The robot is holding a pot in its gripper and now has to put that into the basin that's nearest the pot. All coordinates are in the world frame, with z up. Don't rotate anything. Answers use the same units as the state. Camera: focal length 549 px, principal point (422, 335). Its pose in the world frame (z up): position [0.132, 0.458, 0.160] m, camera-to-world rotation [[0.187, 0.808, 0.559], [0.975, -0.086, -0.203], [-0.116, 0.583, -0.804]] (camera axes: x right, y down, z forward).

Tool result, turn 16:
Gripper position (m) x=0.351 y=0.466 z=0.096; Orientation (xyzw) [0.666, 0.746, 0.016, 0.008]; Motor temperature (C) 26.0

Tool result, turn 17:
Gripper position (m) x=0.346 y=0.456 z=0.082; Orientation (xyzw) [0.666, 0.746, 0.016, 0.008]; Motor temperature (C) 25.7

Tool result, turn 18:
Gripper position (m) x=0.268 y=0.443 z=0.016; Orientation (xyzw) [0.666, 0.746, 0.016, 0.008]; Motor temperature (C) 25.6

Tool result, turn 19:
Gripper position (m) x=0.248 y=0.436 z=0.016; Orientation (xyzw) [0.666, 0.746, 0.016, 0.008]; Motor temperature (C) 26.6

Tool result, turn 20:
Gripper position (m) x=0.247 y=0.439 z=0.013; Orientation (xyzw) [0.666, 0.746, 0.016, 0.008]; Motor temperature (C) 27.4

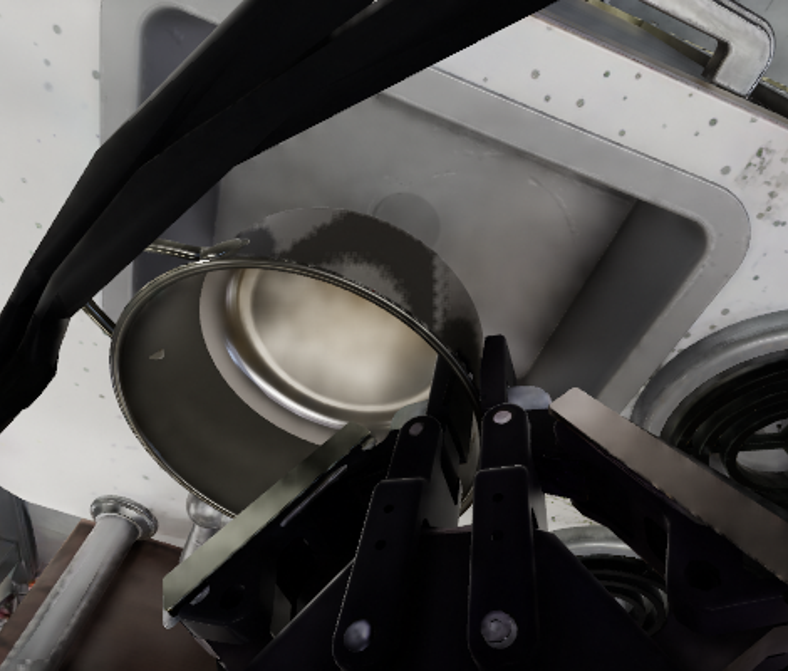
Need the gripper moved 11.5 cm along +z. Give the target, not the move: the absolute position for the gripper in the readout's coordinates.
x=0.247 y=0.439 z=0.128
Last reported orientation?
[0.666, 0.746, 0.016, 0.008]
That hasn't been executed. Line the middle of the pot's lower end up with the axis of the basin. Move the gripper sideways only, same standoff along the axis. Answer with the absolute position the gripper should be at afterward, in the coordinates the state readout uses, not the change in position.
x=0.243 y=0.453 z=0.013
